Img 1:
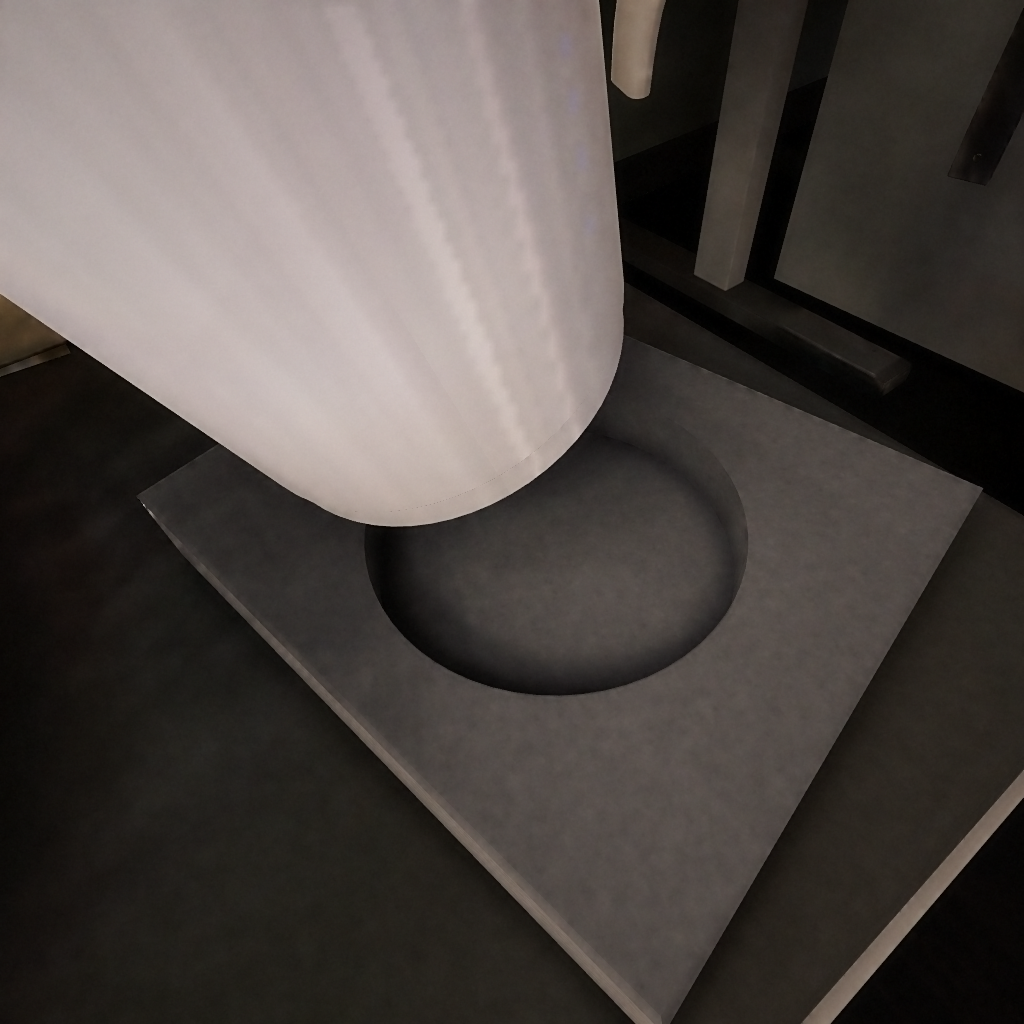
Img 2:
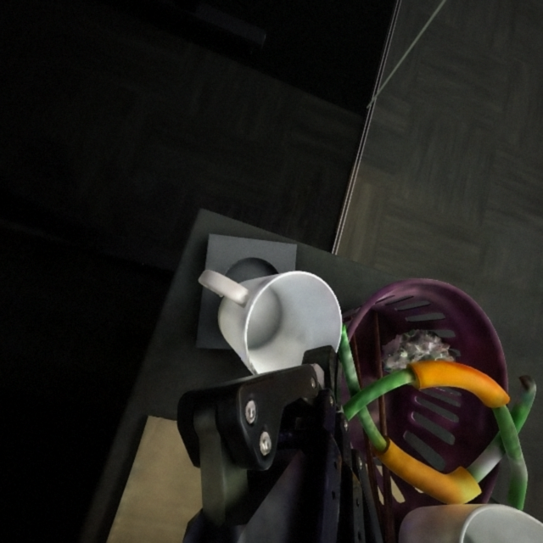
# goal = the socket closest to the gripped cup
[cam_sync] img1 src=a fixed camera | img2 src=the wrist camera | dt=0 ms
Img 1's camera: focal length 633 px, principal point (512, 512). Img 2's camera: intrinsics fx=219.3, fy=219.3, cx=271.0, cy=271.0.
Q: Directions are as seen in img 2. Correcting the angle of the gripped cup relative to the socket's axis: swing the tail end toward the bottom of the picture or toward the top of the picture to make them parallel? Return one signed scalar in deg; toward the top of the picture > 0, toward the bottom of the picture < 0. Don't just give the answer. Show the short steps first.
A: Leading end at (250, 313)
50 mm back along its center line: (275, 321)
If it were straight, that would be at (255, 320)
The difference has a component of 2.6 px toward the bottom of the picture
At about 1.35 px/mm, that's 2.6 / 1.35 = 1.9 mm
Its tail end leans asin(1.9 / 50) = 2° that way, so its leading end points toward the top of the picture
=> +2

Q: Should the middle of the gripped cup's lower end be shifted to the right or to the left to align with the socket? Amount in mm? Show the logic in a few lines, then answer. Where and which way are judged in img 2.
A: Leading end at (250, 313), socket at (251, 288)
Gap along the axis ≈ 22.5 mm
Pushed straight in, it lands at (249, 311)
Its miss has a component of 2.5 px to the left
Scale that way ≈ 0.93 px/mm
Offset = 2.5 / 0.93 = 2.7 mm
=> 2.7 mm right

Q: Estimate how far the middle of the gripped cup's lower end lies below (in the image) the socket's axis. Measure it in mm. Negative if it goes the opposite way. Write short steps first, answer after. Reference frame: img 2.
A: Leading end at (250, 313), socket at (251, 288)
Gap along the axis ≈ 22.5 mm
Pushed straight in, it lands at (249, 311)
Its miss has a component of 23.7 px toward the bottom of the picture
Scale that way ≈ 0.94 px/mm
Offset = 23.7 / 0.94 = 25.2 mm
=> +25.2

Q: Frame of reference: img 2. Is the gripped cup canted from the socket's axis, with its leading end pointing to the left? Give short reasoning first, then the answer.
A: Leading end at (250, 313)
50 mm back along its center line: (275, 321)
If it were straight, that would be at (255, 320)
The difference has a component of 20.6 px to the right
At about 1.31 px/mm, that's 20.6 / 1.31 = 15.7 mm
Its tail end leans asin(15.7 / 50) = 18° that way, so its leading end points to the left
=> Yes
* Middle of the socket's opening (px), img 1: (550, 512)
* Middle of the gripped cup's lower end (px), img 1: (433, 352)
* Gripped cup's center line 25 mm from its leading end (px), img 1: (361, 232)
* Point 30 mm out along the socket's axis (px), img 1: (546, 375)
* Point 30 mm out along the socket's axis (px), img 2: (254, 287)
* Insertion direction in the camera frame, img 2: [-0.16, 0.10, 0.98]
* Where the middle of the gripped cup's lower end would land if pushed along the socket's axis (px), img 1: (452, 447)
